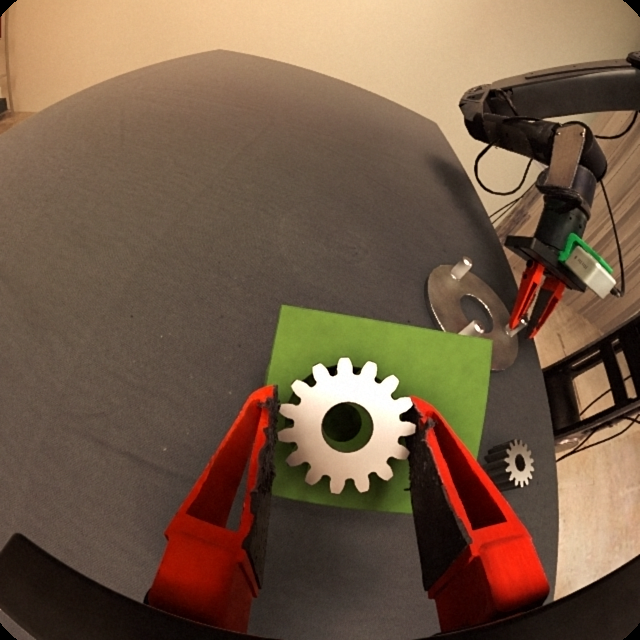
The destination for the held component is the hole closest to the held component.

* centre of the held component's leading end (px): (341, 422)
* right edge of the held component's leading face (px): (396, 420)
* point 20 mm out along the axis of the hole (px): (343, 428)
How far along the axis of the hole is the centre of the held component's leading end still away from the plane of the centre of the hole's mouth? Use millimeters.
Can't tell exactly when looking along the axis: probably 0 to 10 mm. A look from the side would settle it.
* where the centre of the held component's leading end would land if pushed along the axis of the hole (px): (341, 421)
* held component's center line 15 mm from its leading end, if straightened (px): (343, 428)
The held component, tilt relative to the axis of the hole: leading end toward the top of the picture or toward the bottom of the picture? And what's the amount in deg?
4.2° down
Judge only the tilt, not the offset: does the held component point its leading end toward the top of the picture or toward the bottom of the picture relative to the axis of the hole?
down
